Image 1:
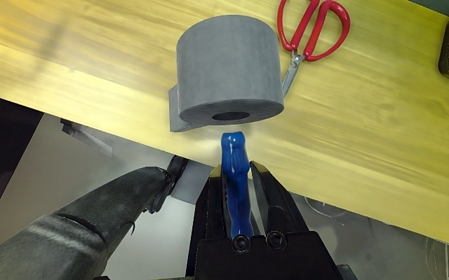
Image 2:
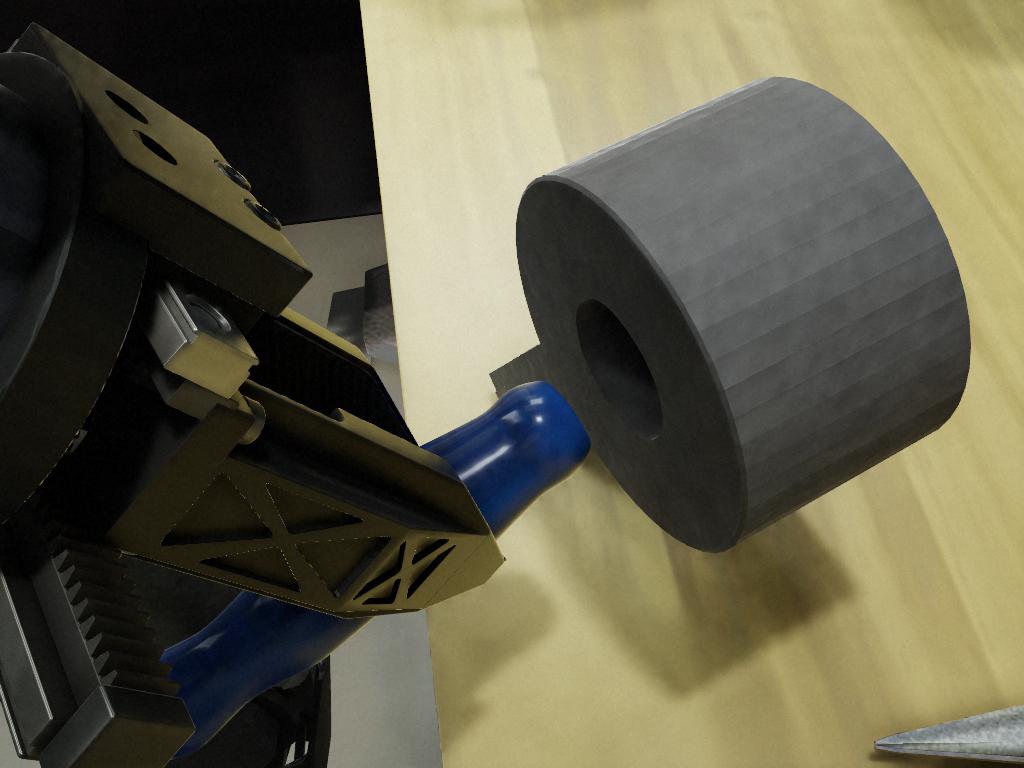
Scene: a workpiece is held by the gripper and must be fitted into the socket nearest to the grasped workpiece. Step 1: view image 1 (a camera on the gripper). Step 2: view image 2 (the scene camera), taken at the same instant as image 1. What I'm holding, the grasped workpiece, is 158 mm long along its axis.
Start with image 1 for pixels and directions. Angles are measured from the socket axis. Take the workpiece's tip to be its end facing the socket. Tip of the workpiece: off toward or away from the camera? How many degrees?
Toward, 12°
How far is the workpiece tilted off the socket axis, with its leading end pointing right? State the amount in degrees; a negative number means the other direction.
-1
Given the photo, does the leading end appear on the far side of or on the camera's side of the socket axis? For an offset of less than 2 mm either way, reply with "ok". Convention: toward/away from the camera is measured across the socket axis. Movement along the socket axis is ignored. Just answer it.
far side
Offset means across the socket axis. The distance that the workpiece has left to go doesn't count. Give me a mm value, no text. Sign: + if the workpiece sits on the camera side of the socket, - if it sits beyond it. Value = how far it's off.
-3.9
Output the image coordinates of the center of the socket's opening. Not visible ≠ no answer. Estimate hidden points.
x=231, y=116
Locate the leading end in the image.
x=232, y=131
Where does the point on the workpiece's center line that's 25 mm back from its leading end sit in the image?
x=235, y=164
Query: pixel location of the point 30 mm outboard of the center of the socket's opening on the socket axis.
x=233, y=158
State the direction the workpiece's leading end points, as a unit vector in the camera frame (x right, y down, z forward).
[-0.10, -0.99, -0.14]
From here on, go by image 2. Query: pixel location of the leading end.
x=568, y=412
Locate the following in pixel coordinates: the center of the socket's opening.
x=617, y=370
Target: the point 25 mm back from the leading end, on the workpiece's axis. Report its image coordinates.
x=453, y=496
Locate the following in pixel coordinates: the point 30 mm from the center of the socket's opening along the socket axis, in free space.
x=469, y=445
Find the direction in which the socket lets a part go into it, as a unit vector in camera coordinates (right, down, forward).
[0.86, -0.43, 0.26]
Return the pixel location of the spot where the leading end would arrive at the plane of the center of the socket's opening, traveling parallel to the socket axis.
x=619, y=385
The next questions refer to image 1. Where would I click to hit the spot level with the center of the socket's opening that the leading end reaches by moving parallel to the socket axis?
x=231, y=117
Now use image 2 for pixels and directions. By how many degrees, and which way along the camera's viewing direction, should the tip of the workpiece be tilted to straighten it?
8° away from the camera
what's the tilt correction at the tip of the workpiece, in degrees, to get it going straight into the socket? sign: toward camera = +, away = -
-8°
